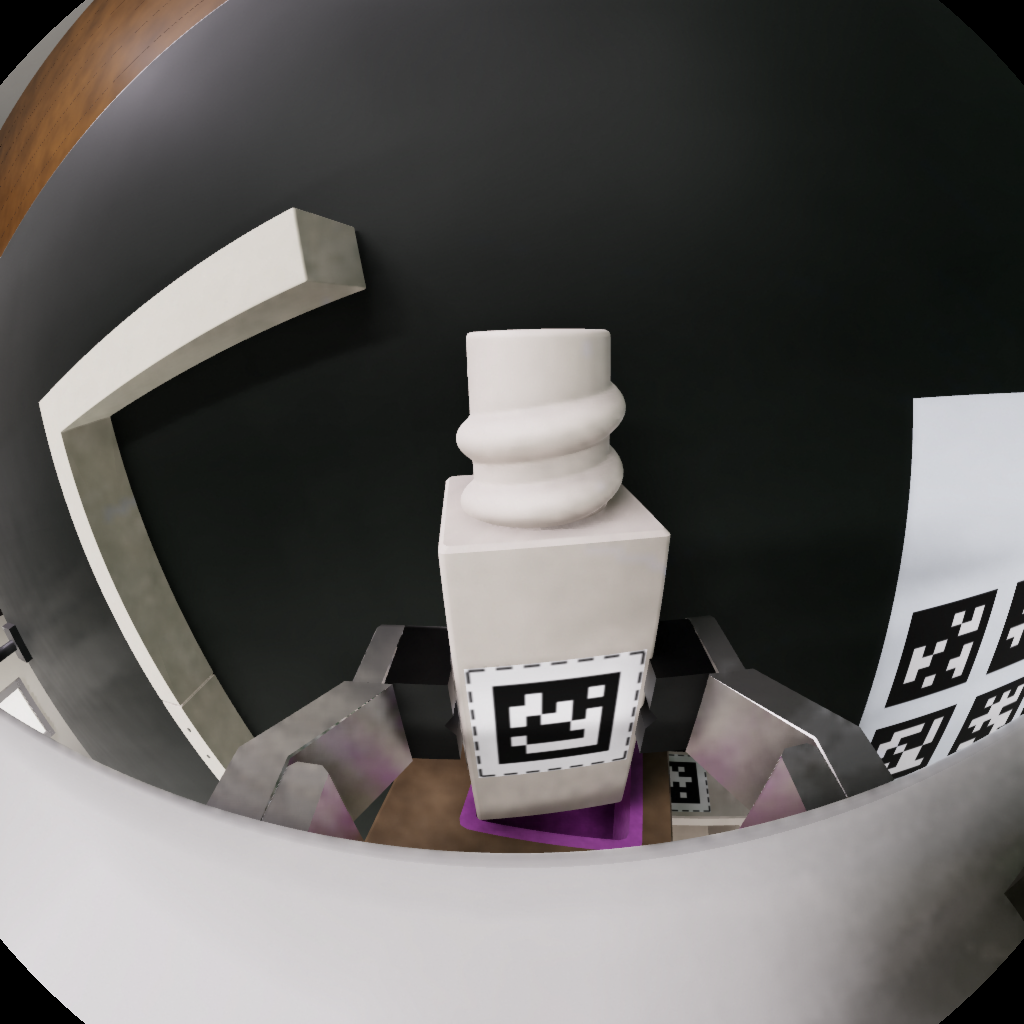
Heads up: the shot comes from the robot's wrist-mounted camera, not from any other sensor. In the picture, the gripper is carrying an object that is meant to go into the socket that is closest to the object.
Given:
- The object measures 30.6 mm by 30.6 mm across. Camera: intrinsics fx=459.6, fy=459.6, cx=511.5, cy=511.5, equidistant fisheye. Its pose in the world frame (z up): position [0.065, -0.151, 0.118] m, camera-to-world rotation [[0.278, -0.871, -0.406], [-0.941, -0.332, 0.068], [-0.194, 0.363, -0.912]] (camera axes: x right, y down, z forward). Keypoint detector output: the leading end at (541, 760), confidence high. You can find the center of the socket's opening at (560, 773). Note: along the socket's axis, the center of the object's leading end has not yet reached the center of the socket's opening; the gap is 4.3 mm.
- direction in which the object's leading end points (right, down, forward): [0.03, 0.93, 0.37]

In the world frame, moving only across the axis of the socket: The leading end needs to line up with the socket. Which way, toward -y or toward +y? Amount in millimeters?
4.8 mm -y

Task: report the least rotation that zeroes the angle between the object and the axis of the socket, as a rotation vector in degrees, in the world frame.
[0, 1, -4]

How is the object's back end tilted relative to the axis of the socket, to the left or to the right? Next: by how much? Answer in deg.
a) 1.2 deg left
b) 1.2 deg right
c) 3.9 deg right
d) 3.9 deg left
d
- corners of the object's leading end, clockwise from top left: (472, 719), (591, 706), (622, 803), (477, 821)
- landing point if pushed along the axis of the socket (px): (539, 770)

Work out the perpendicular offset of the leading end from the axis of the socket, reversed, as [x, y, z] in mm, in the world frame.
[1.2, -4.8, -0.1]
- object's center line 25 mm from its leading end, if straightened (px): (550, 683)
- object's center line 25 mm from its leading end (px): (541, 683)

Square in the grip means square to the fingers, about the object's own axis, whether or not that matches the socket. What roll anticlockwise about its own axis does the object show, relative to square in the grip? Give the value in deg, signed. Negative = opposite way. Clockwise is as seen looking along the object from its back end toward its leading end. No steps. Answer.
6.9

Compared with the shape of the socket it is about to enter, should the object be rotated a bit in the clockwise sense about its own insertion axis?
Yes

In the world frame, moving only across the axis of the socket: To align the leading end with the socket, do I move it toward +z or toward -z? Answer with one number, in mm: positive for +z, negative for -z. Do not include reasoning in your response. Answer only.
-0.1
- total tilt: 4.0 deg
